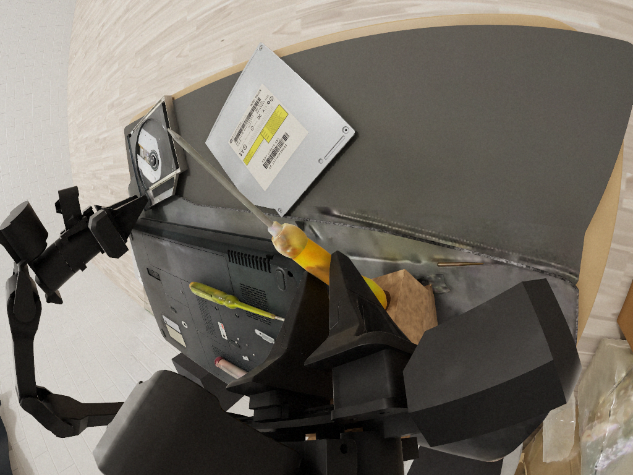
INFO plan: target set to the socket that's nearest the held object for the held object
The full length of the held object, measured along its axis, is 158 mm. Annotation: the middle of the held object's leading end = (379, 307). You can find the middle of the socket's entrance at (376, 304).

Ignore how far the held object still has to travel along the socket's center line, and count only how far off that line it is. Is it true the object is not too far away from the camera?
Yes

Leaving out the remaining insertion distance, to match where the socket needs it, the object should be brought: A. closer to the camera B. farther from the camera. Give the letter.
B

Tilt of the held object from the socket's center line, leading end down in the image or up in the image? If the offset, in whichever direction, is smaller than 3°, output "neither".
neither

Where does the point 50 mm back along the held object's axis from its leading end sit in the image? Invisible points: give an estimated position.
(323, 263)

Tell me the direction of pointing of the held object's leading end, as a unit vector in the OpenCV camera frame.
[0.73, 0.59, 0.35]

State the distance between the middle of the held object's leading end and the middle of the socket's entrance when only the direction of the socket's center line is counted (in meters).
0.0020 m

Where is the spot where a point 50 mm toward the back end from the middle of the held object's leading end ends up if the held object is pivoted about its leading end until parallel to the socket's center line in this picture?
(322, 264)

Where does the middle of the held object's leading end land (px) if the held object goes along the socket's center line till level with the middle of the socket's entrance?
(381, 308)

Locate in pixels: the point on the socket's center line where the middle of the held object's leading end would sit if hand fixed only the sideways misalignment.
(374, 303)
